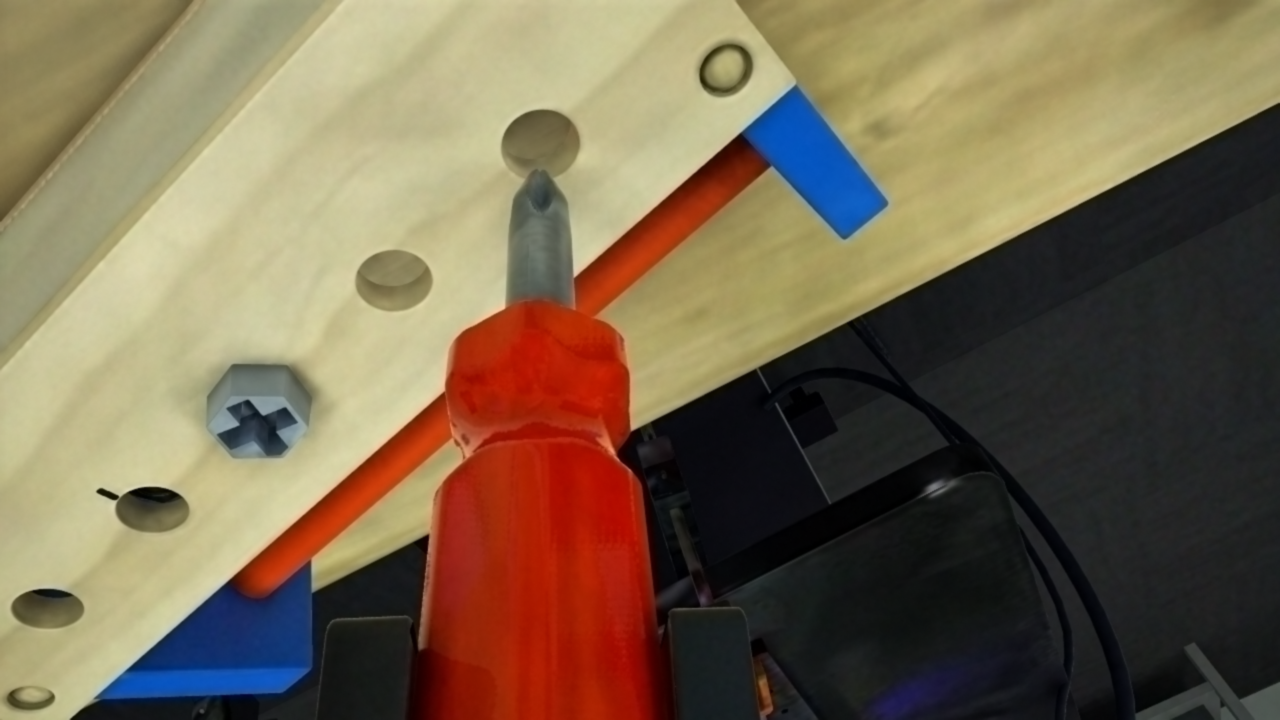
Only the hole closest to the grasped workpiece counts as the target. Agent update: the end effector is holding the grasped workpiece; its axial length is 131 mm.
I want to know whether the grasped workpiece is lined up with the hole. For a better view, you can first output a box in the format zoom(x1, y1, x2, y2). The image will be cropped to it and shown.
zoom(400, 70, 620, 290)
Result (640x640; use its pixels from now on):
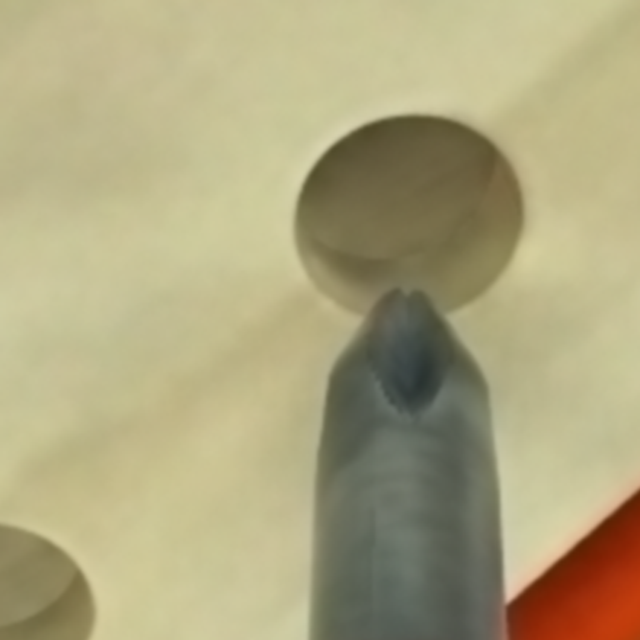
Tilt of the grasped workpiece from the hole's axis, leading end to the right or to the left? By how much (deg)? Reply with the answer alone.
9° right
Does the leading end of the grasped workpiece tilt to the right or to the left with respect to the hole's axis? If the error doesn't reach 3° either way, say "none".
Right
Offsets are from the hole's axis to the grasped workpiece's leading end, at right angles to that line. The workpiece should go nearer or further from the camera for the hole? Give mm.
Further, 1.5 mm.
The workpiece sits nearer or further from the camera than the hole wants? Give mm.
Nearer, 1.5 mm.
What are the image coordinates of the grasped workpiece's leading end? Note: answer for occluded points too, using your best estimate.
(406, 316)
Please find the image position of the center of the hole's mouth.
(409, 223)
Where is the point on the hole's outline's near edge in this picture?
(375, 123)
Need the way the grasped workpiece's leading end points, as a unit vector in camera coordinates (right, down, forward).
[-0.08, -0.64, 0.76]
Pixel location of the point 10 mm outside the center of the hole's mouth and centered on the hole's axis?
(436, 297)
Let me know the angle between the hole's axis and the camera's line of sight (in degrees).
28
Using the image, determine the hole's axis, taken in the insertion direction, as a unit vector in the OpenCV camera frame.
[-0.24, -0.62, 0.75]
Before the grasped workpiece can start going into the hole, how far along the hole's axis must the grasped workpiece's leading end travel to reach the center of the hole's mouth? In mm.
13.6 mm
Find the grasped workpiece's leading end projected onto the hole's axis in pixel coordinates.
(446, 325)
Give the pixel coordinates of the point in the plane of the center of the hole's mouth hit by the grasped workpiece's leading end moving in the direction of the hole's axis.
(371, 213)
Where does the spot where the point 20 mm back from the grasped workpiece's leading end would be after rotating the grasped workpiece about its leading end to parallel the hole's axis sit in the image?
(464, 490)
